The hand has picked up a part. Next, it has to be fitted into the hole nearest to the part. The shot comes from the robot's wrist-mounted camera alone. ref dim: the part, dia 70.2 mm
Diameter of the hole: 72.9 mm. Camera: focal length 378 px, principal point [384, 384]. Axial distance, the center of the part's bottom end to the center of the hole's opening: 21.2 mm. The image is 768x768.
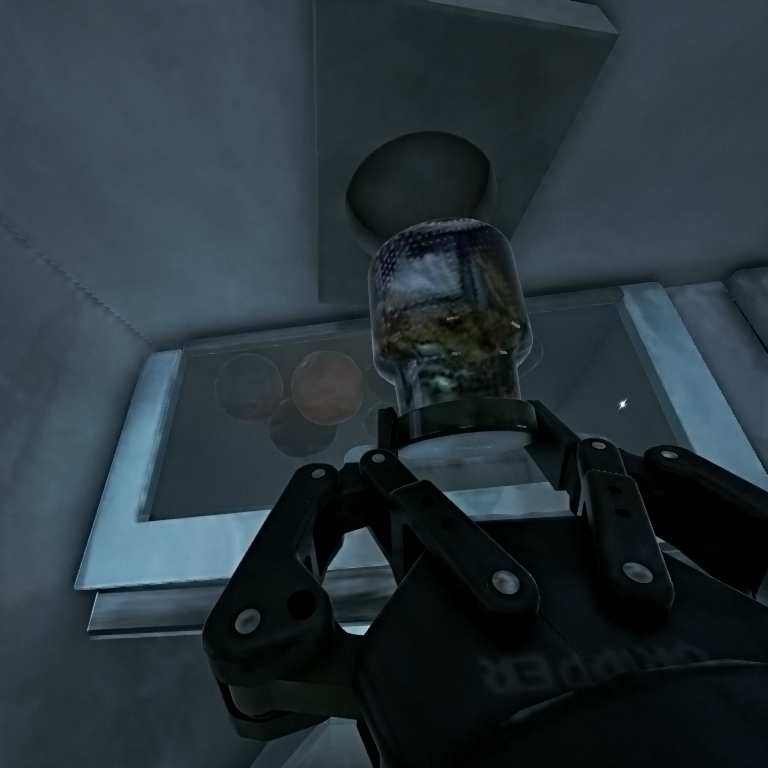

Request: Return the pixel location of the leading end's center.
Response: [437, 267]
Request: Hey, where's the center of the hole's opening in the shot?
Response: [420, 211]
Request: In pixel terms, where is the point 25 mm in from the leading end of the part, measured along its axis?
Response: [444, 310]
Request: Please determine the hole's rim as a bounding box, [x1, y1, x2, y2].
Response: [344, 131, 497, 266]
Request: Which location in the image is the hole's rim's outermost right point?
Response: [497, 193]
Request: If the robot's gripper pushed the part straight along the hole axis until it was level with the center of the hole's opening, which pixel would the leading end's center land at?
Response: [433, 237]
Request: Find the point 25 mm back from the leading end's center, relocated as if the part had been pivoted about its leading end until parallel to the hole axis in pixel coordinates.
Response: [444, 306]
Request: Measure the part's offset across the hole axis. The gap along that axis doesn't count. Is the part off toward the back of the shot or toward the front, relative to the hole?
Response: Toward the back
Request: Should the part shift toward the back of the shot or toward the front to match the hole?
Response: Toward the front
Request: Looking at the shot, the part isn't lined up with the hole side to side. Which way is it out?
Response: Right
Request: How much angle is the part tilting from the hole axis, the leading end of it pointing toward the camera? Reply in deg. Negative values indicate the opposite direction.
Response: 7
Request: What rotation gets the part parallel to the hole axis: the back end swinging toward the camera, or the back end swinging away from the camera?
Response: toward
